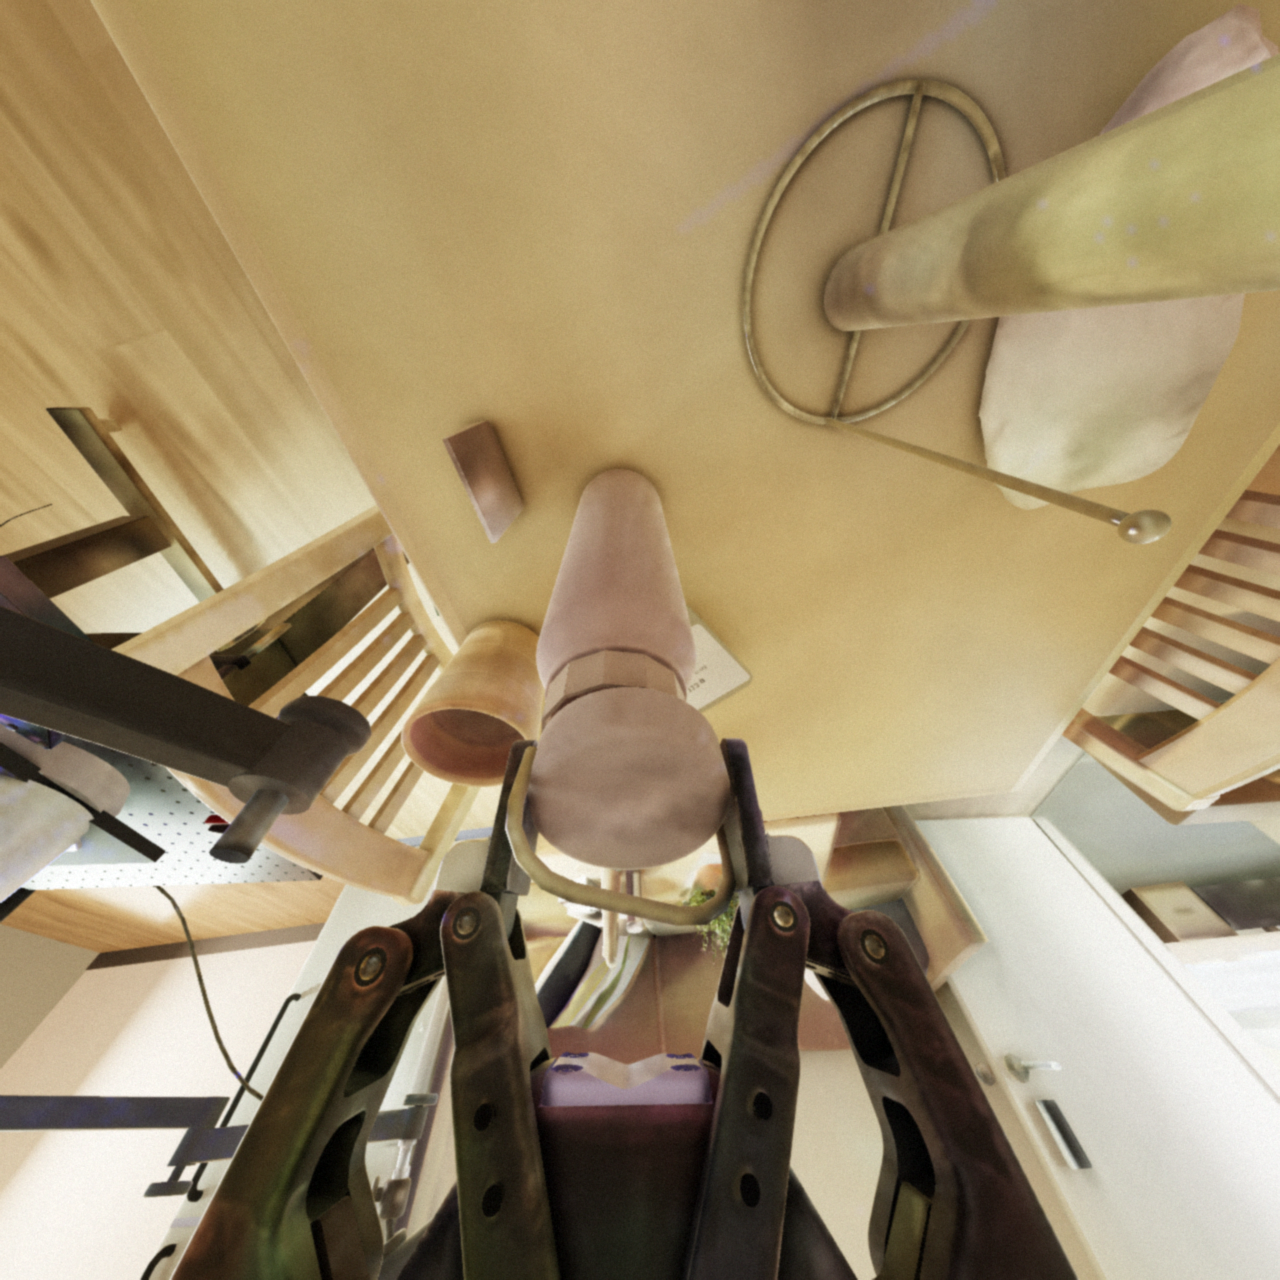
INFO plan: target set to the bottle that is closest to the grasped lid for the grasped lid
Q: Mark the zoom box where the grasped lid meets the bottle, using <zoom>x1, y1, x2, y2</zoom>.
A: <zoom>440, 600, 830, 990</zoom>
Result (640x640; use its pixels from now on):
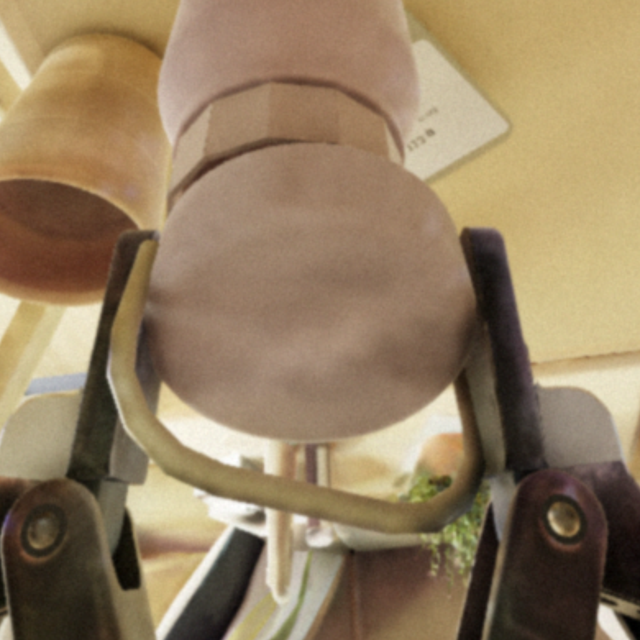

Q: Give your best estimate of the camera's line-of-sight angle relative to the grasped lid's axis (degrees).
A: 45

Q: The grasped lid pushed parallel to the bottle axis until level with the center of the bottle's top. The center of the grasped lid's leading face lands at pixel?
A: (309, 218)

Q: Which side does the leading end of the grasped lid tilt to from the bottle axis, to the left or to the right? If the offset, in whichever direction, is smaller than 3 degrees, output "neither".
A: neither

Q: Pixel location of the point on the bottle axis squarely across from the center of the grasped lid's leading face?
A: (287, 272)

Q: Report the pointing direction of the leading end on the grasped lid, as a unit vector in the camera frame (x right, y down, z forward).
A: [-0.02, -0.47, 0.88]

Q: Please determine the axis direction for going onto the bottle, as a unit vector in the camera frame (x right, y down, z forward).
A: [-0.03, -0.60, 0.80]

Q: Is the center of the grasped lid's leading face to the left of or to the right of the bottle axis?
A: right

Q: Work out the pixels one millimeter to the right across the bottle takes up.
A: 4.6

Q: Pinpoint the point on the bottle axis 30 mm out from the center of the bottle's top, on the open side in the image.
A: (285, 362)

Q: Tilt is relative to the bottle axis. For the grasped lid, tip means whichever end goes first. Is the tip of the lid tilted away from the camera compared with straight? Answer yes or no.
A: yes

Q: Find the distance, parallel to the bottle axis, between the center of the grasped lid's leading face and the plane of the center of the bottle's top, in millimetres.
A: 11.5 mm

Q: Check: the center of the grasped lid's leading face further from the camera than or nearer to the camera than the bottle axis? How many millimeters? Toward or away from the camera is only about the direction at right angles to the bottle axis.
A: 2.8 mm nearer

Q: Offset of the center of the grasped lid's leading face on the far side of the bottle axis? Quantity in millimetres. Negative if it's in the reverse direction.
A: -2.8

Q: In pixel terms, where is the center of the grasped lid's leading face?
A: (310, 264)
